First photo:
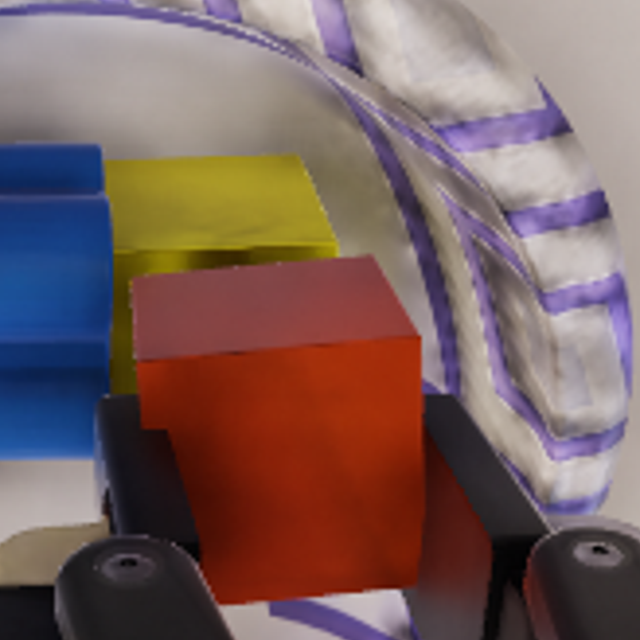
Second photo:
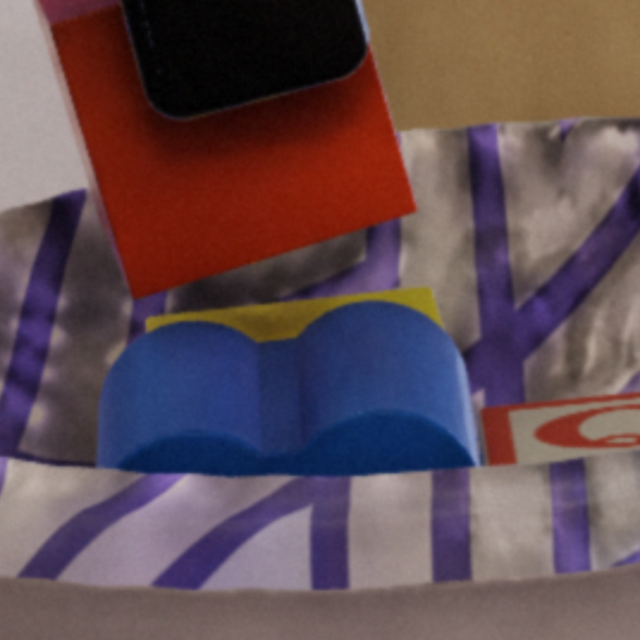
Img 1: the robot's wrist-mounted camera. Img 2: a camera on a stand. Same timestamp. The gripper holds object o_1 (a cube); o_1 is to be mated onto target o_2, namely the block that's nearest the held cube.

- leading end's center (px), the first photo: [260, 378]
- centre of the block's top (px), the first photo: [222, 349]
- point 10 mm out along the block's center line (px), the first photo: [232, 391]
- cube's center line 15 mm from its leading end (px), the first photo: [273, 427]
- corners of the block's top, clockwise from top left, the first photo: [105, 251], [341, 242], [328, 440], [109, 450]
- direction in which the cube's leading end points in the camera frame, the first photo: [0.02, -0.38, 0.93]
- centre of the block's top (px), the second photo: [295, 335]
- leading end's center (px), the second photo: [256, 217]
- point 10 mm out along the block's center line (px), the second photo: [285, 237]
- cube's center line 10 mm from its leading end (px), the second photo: [228, 123]
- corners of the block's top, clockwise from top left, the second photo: [143, 315], [432, 282], [455, 357], [153, 391]
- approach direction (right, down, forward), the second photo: [0.12, 0.95, 0.28]
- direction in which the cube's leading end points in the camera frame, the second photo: [0.29, 0.90, 0.32]
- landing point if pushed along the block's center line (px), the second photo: [268, 330]
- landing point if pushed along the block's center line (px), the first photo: [247, 331]

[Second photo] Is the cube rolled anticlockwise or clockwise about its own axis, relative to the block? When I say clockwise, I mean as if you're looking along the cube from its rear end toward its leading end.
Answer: anticlockwise

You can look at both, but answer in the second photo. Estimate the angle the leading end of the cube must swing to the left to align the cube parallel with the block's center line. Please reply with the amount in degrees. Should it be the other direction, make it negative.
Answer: +10

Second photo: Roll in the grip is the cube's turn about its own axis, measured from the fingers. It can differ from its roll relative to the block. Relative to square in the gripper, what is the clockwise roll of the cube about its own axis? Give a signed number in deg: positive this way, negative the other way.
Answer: -7

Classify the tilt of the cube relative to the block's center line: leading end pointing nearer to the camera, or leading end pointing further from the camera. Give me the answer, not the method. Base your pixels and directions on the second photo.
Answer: further

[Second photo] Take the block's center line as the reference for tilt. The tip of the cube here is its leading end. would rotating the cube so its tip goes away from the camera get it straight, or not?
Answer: no

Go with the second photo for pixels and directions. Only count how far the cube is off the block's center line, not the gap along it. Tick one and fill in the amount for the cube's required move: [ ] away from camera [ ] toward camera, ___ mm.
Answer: Toward camera, 3.1 mm
